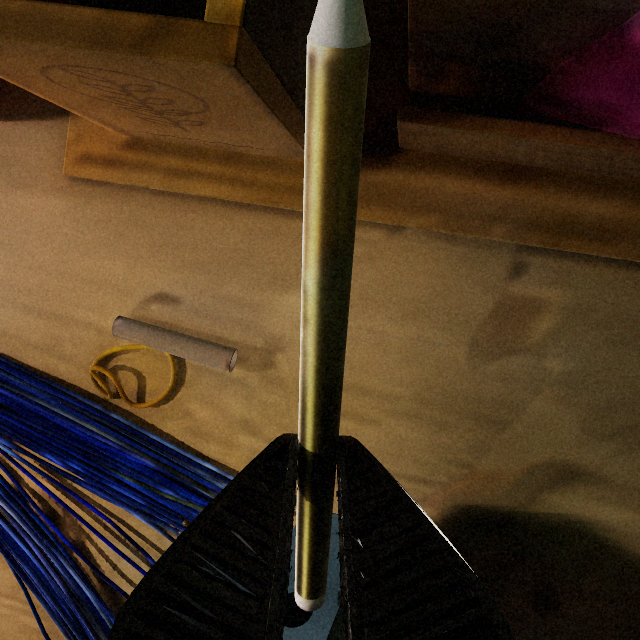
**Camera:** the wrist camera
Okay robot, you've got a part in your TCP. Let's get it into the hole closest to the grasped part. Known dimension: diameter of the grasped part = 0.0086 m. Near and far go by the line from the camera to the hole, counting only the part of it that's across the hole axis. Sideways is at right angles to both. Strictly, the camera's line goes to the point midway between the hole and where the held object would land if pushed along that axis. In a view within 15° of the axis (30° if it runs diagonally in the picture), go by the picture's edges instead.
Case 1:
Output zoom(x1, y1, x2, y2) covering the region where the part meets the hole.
zoom(240, 490, 390, 640)
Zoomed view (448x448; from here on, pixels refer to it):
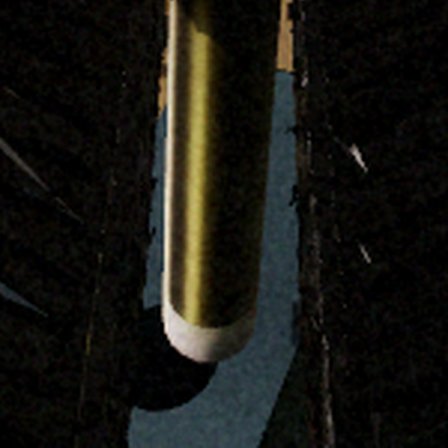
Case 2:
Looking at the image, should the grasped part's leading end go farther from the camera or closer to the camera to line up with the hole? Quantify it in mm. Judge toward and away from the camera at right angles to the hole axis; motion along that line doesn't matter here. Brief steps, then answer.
Leading end at (209, 321), hole at (164, 355)
Gap along the axis ≈ 4.9 mm
Pushed straight in, it lands at (220, 350)
Its miss has a component of 20.4 px closer to the camera
Scale that way ≈ 9.54 px/mm
Offset = 20.4 / 9.54 = 2.1 mm
Final answer: farther, 2.1 mm
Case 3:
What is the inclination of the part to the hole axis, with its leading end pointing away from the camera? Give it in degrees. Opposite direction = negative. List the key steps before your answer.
Leading end at (209, 321)
30 mm back along its center line: (218, 139)
If it were straight, that would be at (131, 126)
The difference has a component of 41.7 px closer to the camera
At about 9.78 px/mm, that's 41.7 / 9.78 = 4.3 mm
Its rear end leans asin(4.3 / 30) = 8° that way, so its leading end points farther from the camera
Final answer: 8
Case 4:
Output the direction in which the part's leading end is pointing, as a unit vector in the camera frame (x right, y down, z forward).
[-0.04, 0.77, 0.64]
